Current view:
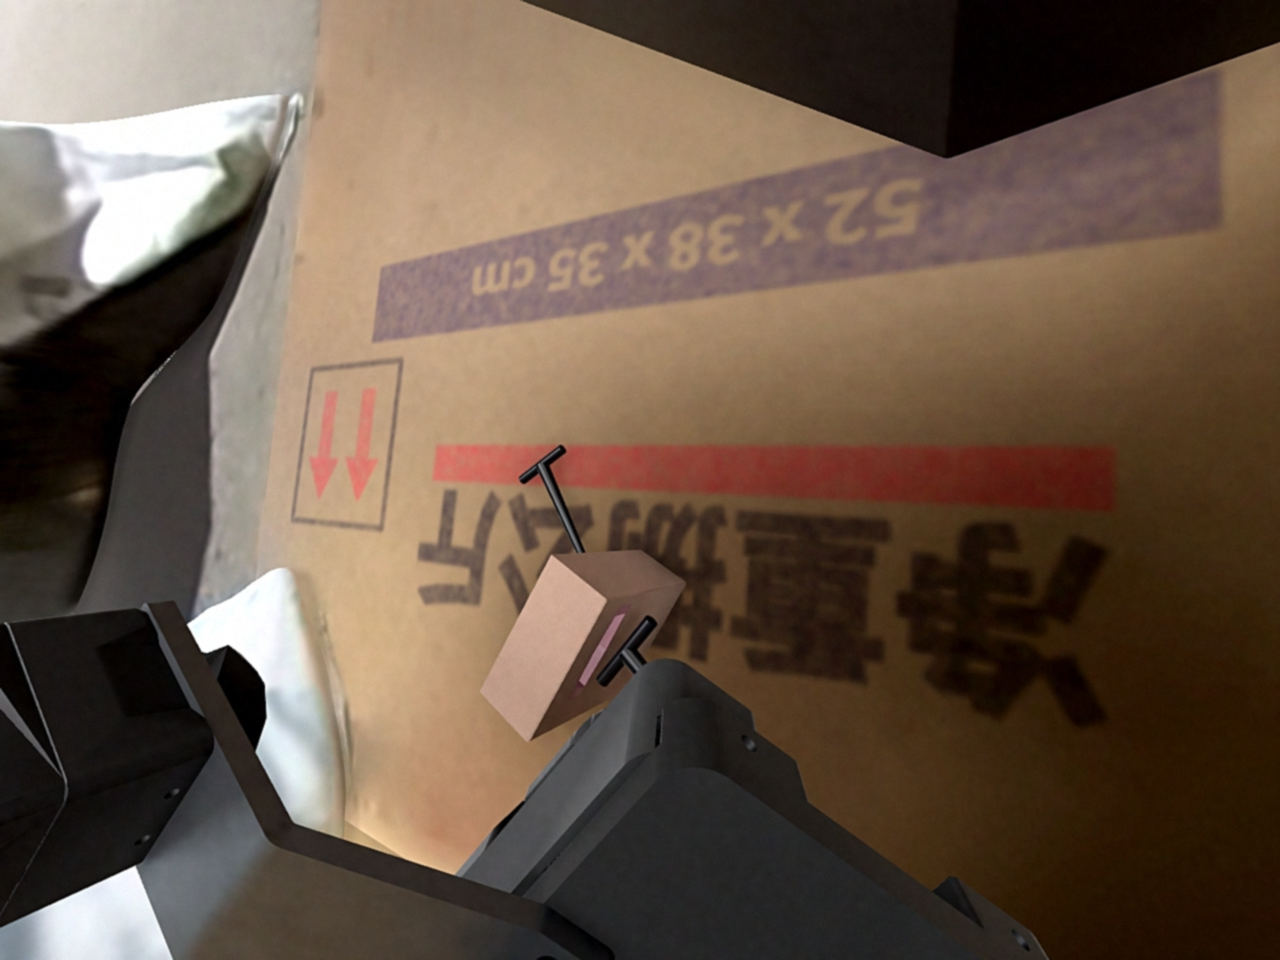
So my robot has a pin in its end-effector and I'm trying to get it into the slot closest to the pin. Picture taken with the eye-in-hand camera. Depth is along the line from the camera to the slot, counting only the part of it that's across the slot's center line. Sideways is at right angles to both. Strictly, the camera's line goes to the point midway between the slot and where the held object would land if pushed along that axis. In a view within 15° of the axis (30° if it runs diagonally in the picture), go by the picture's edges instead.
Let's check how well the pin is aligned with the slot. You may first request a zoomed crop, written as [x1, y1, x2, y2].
[500, 520, 690, 710]
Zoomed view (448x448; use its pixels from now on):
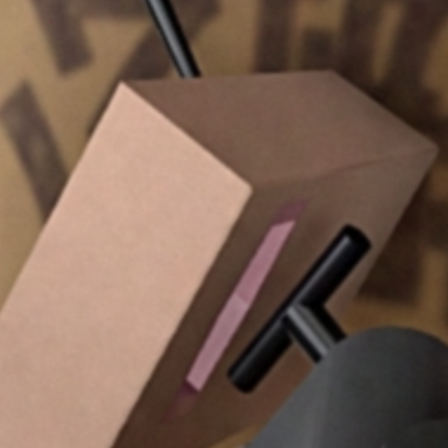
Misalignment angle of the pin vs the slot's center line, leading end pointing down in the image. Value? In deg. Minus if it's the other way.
-10
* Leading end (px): [287, 296]
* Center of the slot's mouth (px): [234, 311]
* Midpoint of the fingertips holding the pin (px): [394, 409]
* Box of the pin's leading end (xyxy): [222, 222, 354, 369]
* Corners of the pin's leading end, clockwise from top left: [338, 225], [354, 222], [239, 363], [222, 369]
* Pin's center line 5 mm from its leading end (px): [309, 324]
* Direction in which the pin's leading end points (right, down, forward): [-0.63, -0.61, 0.48]
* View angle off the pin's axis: 73°
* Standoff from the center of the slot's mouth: 6.0 mm
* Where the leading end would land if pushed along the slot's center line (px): [256, 270]
